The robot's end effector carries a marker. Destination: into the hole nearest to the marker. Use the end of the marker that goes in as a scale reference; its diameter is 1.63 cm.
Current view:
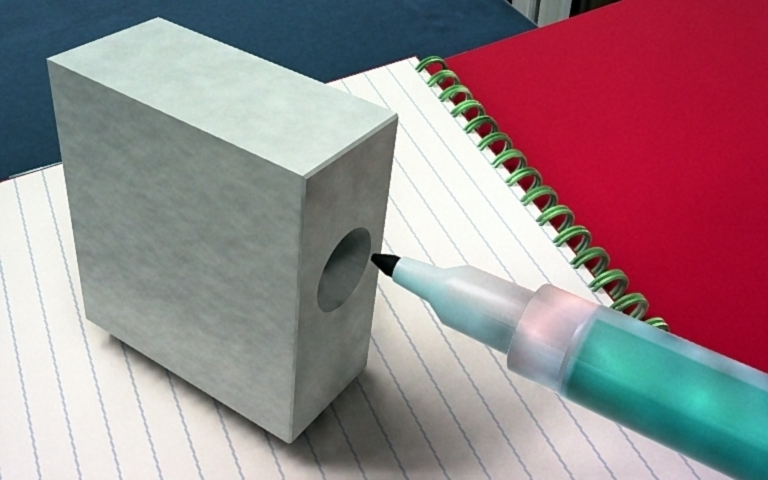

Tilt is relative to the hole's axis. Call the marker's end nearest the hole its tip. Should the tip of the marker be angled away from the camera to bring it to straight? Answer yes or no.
no
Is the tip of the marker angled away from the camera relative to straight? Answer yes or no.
yes
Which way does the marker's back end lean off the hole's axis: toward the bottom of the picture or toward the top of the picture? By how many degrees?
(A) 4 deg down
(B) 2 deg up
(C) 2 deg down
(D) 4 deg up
B
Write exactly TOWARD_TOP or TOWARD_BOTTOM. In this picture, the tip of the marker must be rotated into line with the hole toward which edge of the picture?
TOWARD_TOP
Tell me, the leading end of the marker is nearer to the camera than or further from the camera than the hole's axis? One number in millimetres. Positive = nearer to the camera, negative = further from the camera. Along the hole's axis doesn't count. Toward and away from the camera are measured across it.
6.7
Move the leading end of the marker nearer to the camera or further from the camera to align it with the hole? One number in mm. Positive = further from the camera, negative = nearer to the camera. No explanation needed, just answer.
6.7
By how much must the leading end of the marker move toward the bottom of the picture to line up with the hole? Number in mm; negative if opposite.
4.6
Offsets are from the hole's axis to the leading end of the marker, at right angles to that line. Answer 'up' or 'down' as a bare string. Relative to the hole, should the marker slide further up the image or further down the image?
down
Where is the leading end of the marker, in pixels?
[372, 257]
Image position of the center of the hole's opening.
[345, 270]
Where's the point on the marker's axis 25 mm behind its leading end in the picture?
[491, 310]
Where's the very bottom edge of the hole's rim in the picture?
[324, 312]
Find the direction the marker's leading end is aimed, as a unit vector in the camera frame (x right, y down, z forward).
[-0.83, -0.36, 0.42]
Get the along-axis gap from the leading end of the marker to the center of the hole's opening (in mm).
6.9
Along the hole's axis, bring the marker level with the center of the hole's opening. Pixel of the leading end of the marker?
[342, 242]
